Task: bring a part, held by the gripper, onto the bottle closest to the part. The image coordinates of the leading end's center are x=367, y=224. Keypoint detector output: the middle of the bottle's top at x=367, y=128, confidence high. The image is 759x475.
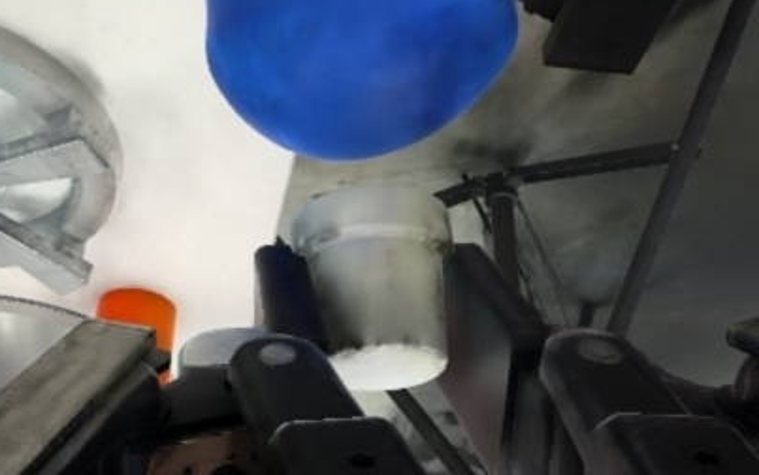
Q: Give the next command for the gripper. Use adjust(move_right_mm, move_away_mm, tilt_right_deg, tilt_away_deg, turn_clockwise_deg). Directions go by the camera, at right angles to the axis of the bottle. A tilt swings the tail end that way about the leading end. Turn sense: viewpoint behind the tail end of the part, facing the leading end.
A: adjust(-0.1, -4.9, -5, -6, 0)
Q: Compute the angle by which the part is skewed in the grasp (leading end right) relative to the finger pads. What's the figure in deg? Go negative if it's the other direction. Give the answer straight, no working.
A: 1
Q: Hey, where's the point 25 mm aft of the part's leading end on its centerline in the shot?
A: x=381, y=371
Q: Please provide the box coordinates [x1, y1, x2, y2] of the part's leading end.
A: [287, 183, 448, 260]
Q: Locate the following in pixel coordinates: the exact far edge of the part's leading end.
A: x=366, y=260
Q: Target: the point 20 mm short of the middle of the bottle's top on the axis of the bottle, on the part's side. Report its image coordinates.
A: x=367, y=228
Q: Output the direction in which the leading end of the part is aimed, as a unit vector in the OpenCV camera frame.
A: [0.01, -0.89, 0.45]
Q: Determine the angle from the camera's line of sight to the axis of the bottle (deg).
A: 50°
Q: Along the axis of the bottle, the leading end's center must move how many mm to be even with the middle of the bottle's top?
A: 16 mm
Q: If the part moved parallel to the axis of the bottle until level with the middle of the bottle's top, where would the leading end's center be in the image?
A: x=367, y=147
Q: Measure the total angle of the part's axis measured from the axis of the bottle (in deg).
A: 8°
